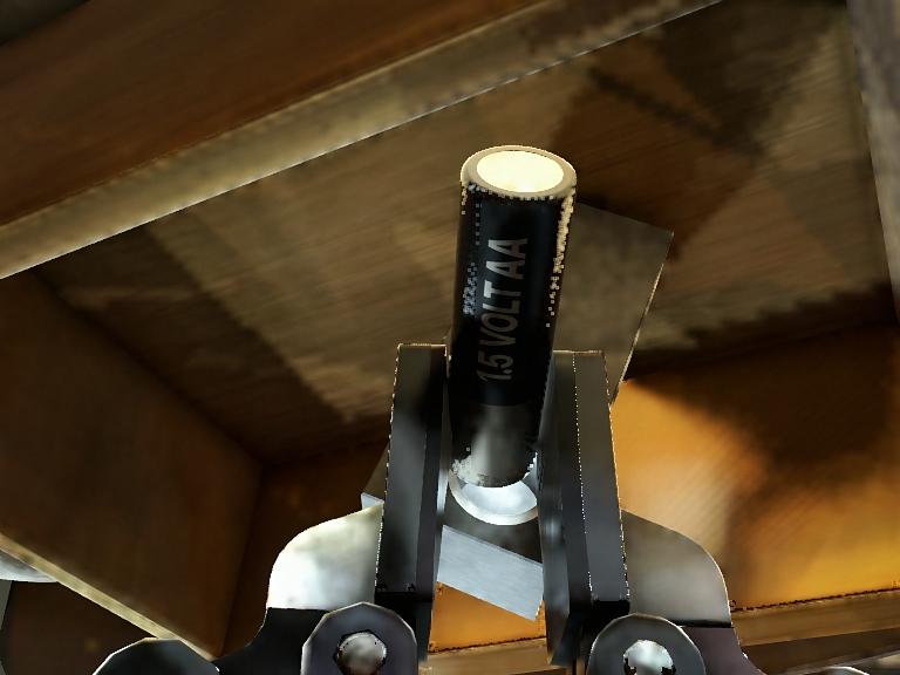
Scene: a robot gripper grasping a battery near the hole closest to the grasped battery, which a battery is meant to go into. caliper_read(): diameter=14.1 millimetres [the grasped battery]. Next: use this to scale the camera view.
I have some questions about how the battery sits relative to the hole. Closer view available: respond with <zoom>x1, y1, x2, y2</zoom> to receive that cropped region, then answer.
<zoom>280, 90, 770, 580</zoom>
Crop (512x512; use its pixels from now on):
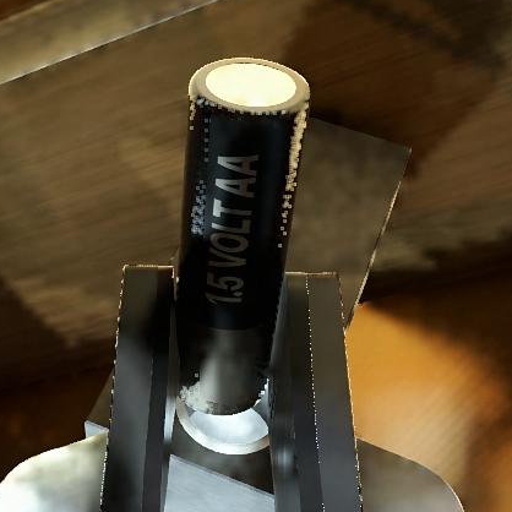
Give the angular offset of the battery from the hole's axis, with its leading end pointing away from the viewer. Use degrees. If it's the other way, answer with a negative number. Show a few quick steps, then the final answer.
If it were straight, the battery would be seen about 29° from end-on
It's seen about 43° from end-on
Its tail end leans 43 - 29 = 14° away from the viewer, so its leading end points toward the viewer
Answer: -14
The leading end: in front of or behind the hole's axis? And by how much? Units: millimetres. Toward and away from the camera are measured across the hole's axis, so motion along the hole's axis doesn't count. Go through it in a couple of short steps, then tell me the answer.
Leading end at (217, 387), hole at (233, 399)
Gap along the axis ≈ 3.8 mm
Pushed straight in, it lands at (216, 399)
Its miss has a component of 2.5 px toward the viewer
Scale that way ≈ 5.88 px/mm
Offset = 2.5 / 5.88 = 0.4 mm
Answer: 0.4 mm in front
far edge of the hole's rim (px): (239, 358)
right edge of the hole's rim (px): (281, 407)
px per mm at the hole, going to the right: 6.6
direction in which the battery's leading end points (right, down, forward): [-0.05, 0.78, 0.63]
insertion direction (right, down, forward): [-0.03, 0.59, 0.81]
